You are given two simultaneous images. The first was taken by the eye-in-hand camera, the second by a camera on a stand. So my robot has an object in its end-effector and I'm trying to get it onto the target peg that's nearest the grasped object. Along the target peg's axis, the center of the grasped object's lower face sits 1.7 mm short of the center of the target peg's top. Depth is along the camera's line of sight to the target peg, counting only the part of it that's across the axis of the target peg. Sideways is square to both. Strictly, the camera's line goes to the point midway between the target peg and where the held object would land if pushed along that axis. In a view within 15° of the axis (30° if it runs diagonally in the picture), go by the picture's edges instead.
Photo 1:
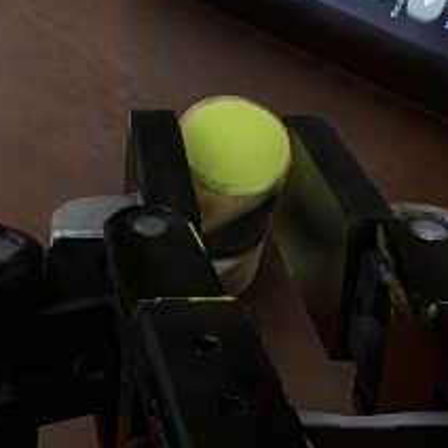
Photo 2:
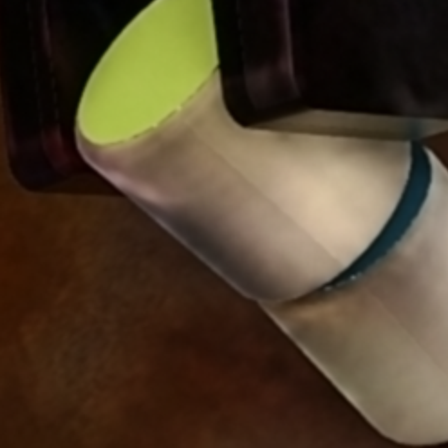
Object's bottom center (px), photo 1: [215, 203]
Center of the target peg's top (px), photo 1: [215, 210]
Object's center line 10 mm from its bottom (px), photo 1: [224, 172]
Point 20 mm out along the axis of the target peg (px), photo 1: [225, 153]
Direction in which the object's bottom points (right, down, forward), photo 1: [-0.07, 0.61, 0.79]
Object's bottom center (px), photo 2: [323, 209]
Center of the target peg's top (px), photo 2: [335, 218]
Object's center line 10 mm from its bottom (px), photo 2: [240, 134]
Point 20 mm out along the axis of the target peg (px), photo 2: [187, 52]
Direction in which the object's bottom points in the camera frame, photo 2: [0.65, 0.58, 0.49]
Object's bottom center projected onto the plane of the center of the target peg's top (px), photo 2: [336, 223]
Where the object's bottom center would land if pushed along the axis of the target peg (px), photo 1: [214, 207]

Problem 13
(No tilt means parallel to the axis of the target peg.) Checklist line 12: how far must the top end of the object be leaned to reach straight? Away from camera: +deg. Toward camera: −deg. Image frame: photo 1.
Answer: -4°
